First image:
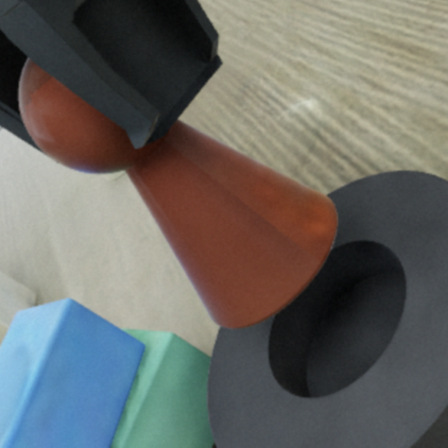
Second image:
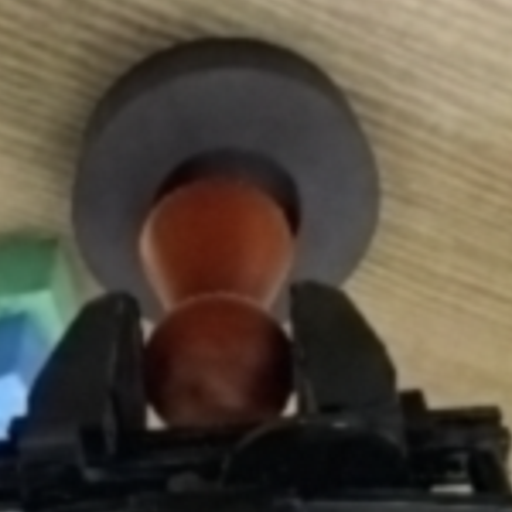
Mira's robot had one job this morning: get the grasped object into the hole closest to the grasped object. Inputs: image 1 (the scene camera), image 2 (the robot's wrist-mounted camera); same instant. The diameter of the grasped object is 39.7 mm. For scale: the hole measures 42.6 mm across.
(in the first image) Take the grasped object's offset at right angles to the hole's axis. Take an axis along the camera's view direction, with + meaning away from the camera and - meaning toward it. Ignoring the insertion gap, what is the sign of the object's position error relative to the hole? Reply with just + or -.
+
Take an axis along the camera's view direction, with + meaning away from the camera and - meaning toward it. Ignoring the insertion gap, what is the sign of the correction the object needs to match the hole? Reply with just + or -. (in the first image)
-
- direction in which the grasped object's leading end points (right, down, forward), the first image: [0.63, 0.66, 0.42]
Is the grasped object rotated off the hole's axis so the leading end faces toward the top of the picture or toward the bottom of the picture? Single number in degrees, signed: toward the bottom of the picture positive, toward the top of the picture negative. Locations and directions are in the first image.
4.7
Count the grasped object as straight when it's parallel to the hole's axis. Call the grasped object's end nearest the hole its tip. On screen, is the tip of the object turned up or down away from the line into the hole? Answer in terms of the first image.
down
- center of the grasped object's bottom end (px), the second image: [216, 247]
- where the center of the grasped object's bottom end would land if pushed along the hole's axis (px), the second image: [211, 208]
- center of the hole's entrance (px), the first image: [333, 314]
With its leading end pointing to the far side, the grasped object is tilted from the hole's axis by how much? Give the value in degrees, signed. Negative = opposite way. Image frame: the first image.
-4.9
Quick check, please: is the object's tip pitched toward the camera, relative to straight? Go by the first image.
Yes
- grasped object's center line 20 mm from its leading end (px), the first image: [217, 207]
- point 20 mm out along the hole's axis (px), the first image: [280, 274]
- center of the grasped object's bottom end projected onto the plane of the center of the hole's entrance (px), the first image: [327, 302]
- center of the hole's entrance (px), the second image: [226, 216]
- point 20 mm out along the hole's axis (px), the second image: [232, 254]
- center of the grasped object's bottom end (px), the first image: [273, 260]
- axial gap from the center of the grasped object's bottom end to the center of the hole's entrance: 20.5 mm
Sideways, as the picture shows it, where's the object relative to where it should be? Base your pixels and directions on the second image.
Too far left
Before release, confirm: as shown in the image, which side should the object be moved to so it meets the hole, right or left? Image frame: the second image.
Right
